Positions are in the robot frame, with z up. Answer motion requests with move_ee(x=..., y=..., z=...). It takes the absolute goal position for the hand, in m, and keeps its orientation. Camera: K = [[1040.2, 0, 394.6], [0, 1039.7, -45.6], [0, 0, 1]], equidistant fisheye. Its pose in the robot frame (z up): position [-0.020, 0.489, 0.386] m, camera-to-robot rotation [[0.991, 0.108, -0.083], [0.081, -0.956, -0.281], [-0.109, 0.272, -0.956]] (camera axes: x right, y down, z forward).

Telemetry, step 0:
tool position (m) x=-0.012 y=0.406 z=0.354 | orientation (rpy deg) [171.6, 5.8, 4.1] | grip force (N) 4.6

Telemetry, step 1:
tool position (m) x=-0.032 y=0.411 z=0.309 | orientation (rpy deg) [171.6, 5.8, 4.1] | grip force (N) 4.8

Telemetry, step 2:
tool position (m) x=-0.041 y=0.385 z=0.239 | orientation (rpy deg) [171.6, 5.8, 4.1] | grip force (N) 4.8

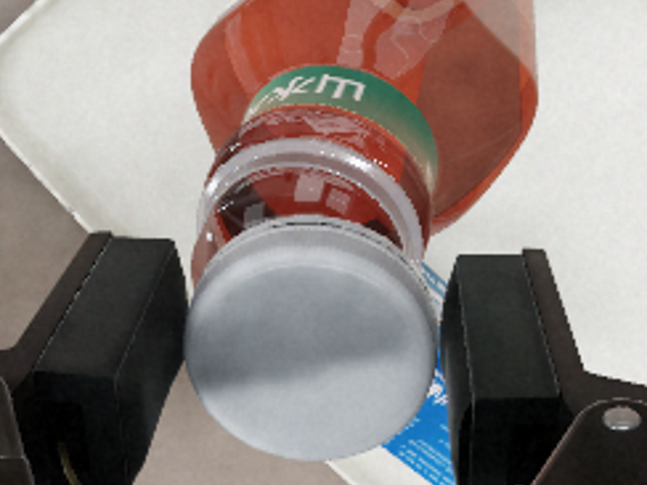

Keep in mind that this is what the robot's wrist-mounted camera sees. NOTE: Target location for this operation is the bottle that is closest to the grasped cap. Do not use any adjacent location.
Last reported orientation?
[171.6, 5.8, 4.1]

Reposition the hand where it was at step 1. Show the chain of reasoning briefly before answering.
Now at x=-0.041 y=0.385 z=0.239
Move by x=0.009 y=0.026 z=0.070
x: -0.041 + 0.009 = -0.032
y: 0.385 + 0.026 = 0.411
z: 0.239 + 0.070 = 0.309
Final answer: move_ee(x=-0.032, y=0.411, z=0.309)

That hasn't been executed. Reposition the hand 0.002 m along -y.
move_ee(x=-0.041, y=0.383, z=0.239)

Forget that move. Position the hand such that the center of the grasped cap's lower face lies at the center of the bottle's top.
move_ee(x=-0.046, y=0.388, z=0.232)
